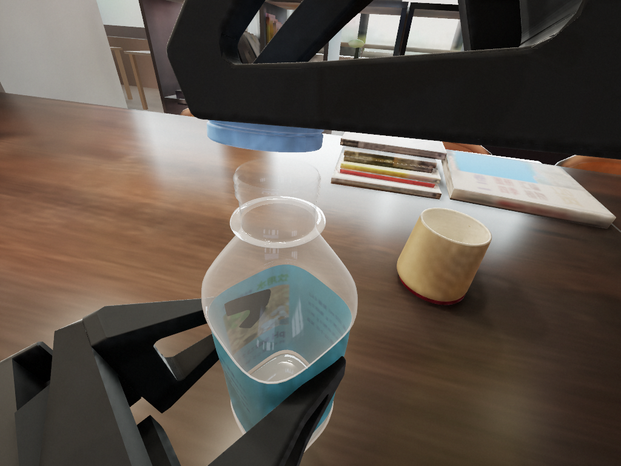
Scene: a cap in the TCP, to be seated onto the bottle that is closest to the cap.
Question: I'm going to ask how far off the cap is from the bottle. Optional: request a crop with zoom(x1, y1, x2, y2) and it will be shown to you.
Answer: zoom(190, 60, 400, 270)
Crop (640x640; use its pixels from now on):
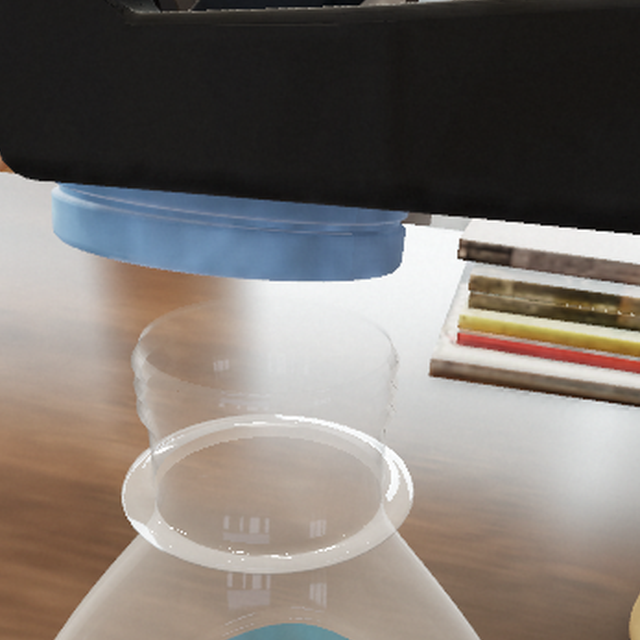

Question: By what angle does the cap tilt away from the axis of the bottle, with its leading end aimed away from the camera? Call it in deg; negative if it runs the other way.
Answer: -8

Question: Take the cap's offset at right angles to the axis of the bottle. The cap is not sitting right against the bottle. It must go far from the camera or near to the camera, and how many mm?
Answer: Far from the camera, by 3.0 mm.

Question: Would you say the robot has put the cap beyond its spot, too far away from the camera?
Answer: No
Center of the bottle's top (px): (269, 344)
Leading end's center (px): (233, 248)
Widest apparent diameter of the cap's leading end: 350 px
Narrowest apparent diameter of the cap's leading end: 53 px
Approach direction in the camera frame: [-0.06, 0.82, 0.57]
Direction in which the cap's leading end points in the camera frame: [-0.11, 0.89, 0.43]
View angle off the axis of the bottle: 67°
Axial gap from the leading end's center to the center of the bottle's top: 10.4 mm
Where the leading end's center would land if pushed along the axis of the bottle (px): (236, 356)
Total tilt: 9°
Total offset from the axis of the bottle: 4.4 mm
